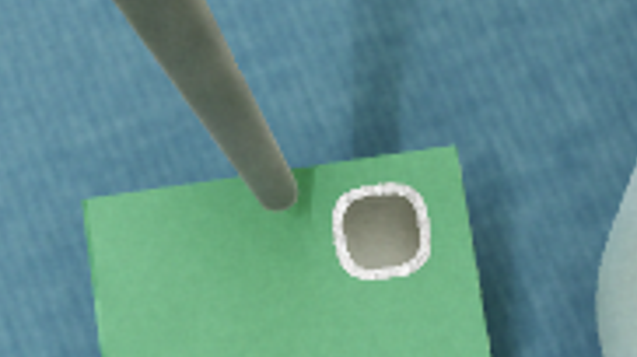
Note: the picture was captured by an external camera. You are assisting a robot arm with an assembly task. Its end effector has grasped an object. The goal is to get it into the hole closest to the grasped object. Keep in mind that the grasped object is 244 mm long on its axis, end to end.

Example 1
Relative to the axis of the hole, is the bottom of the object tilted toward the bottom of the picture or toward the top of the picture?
Down
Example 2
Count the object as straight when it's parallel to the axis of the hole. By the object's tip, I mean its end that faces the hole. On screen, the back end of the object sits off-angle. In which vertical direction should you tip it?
Down
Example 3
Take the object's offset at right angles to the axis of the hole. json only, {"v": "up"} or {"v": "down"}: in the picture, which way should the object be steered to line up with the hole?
{"v": "down"}
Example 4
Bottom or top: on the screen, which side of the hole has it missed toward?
top
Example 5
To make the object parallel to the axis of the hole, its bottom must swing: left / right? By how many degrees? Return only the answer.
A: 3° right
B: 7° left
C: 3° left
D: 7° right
B
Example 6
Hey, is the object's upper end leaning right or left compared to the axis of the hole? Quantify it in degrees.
Left, 7°
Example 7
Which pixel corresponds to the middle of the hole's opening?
(381,231)
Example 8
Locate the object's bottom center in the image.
(279,194)
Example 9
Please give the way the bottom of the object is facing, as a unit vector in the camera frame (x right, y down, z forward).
[0.11, 0.26, 0.96]
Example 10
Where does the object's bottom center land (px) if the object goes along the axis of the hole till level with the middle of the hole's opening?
(281,206)
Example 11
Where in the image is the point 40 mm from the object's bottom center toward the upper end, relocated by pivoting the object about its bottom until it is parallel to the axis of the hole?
(255,55)
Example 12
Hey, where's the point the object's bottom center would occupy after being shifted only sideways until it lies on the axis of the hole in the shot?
(382,219)
